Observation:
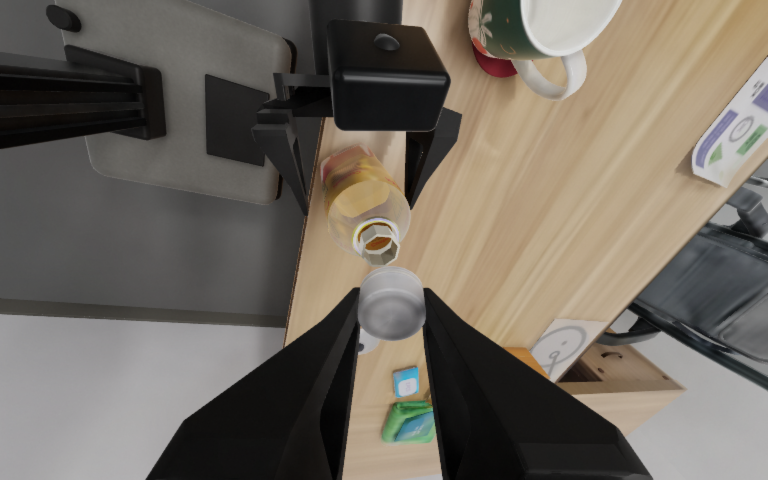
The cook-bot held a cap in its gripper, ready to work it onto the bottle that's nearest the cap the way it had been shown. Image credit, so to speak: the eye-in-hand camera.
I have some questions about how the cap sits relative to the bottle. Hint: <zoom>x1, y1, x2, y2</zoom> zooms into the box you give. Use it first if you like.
<zoom>330, 200, 450, 320</zoom>
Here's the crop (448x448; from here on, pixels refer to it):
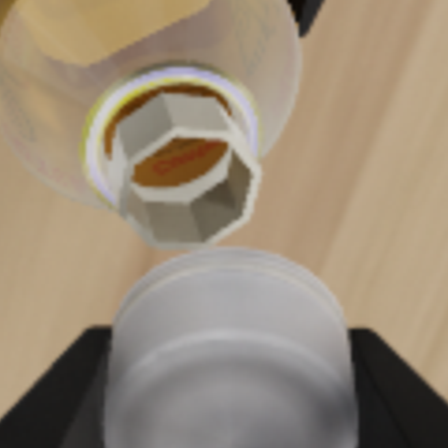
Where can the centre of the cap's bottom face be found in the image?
(229, 347)
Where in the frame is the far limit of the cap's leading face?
(257, 434)
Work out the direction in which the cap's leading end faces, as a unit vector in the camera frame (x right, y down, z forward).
[0.02, -0.46, 0.89]
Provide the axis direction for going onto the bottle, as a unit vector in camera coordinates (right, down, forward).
[-0.20, -0.48, 0.85]
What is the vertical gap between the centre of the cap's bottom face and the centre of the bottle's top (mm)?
37.3
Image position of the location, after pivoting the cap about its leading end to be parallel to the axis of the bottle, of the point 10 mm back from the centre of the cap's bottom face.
(248, 404)
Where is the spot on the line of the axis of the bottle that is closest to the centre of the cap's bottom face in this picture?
(246, 347)
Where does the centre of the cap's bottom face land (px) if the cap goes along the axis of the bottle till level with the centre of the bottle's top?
(175, 191)
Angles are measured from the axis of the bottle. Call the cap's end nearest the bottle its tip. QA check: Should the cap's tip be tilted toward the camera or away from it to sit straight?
The tip should be tilted 6° toward the camera.
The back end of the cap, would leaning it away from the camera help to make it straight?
Yes
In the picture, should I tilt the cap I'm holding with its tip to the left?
Yes
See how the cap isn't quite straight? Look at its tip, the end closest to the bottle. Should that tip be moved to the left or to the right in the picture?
Left
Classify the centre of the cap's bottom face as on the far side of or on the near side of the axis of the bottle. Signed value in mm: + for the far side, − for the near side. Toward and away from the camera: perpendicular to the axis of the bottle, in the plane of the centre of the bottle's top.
-1.0
